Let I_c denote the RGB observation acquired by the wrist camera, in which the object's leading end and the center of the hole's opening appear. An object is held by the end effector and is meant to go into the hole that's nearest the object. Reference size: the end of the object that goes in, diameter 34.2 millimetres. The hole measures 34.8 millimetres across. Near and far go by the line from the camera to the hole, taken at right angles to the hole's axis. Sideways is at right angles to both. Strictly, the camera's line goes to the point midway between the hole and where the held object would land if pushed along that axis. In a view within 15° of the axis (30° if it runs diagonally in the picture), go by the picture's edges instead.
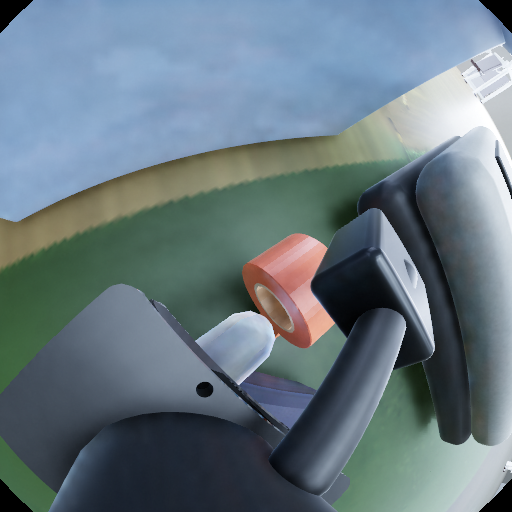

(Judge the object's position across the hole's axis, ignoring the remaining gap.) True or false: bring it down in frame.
False
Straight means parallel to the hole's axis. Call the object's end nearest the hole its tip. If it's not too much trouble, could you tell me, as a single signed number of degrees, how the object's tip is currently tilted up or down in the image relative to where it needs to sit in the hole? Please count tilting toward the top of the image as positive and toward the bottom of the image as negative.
+3°
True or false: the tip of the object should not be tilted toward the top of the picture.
True
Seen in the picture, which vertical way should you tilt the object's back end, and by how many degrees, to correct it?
Up, 3°
